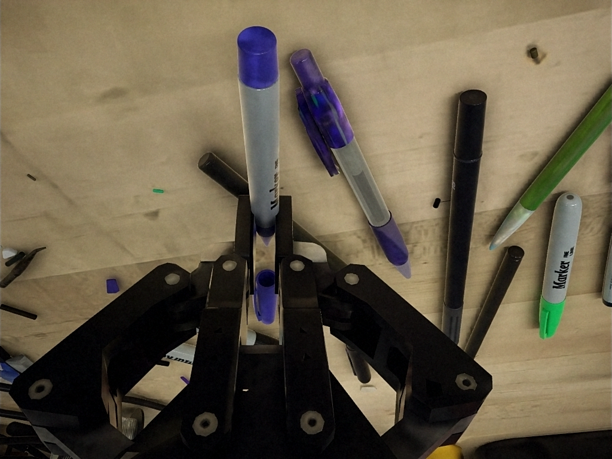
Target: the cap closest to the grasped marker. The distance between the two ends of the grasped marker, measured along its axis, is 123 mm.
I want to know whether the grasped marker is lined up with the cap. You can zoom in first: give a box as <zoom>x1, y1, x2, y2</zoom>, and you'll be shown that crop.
<zoom>210, 190, 330, 310</zoom>
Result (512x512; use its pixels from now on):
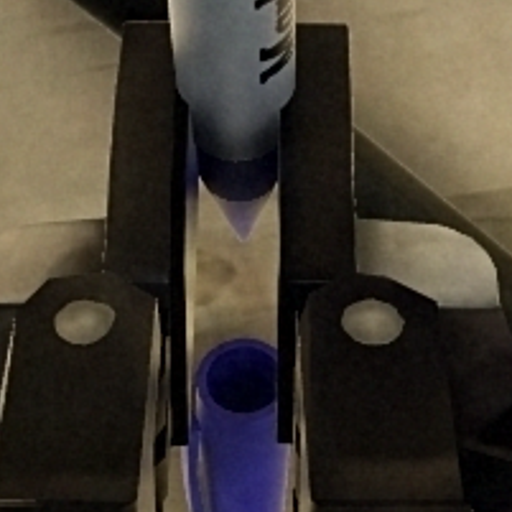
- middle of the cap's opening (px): (244, 379)
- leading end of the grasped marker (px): (243, 238)
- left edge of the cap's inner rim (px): (205, 380)
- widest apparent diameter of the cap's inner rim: 76 px
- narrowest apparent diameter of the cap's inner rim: 66 px
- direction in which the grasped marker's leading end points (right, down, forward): [-0.06, 0.42, 0.90]
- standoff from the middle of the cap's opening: 29 mm
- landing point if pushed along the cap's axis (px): (246, 366)
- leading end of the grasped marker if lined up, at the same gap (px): (241, 252)
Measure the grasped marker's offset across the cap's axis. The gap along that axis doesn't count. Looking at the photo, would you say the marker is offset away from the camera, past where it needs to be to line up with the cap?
Yes
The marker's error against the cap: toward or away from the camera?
Away
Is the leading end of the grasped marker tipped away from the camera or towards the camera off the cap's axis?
away
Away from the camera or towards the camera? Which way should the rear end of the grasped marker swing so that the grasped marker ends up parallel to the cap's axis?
away
